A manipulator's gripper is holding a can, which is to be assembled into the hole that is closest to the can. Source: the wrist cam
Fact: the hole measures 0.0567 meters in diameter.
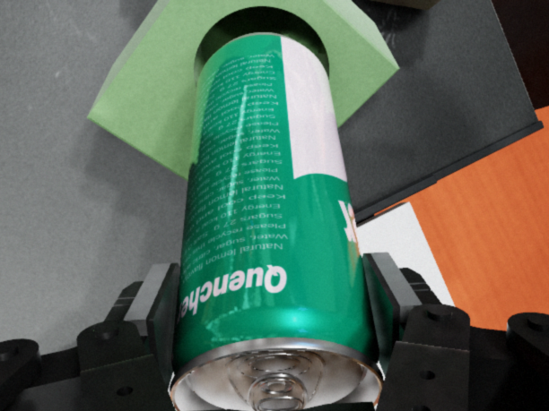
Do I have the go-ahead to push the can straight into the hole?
No. Swing the can's rear end 10° toward the viewer, pivoting on its leading end. Then guide it straight in.
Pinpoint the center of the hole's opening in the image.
(261, 75)
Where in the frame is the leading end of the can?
(262, 83)
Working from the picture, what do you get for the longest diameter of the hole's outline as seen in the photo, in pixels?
136
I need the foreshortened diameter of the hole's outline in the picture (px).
128
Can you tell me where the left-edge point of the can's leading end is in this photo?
(205, 86)
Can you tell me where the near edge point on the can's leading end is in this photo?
(260, 30)
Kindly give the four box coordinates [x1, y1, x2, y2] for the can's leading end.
[204, 30, 320, 128]
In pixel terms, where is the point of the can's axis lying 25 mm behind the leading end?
(264, 122)
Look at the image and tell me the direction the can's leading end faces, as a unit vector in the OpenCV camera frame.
[-0.04, -0.74, 0.67]
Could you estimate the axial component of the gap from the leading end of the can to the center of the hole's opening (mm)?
8.5
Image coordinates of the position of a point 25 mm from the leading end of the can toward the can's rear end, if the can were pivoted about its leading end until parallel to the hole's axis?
(264, 112)
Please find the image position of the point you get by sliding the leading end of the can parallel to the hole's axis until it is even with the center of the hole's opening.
(262, 74)
